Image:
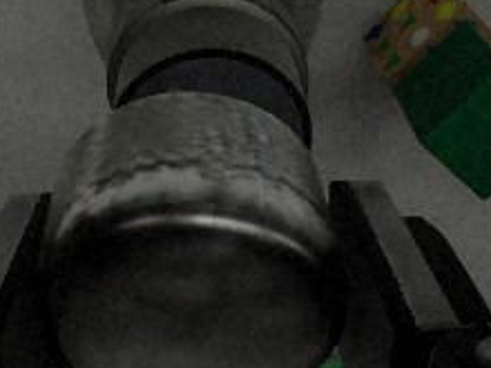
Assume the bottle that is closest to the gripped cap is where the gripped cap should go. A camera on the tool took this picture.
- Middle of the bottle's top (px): (210, 142)
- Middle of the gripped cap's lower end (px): (188, 204)
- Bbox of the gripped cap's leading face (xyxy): [56, 87, 319, 297]
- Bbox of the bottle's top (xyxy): [109, 48, 311, 221]
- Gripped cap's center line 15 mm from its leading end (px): (189, 274)
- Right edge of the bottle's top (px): (313, 139)
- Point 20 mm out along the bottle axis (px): (215, 220)
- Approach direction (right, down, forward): [-0.06, -0.62, 0.79]
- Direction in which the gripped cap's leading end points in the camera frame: [-0.07, -0.63, 0.77]
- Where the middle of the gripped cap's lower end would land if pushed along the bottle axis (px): (187, 163)

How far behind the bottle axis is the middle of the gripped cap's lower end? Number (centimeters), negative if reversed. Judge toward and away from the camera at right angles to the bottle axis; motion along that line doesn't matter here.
0.39
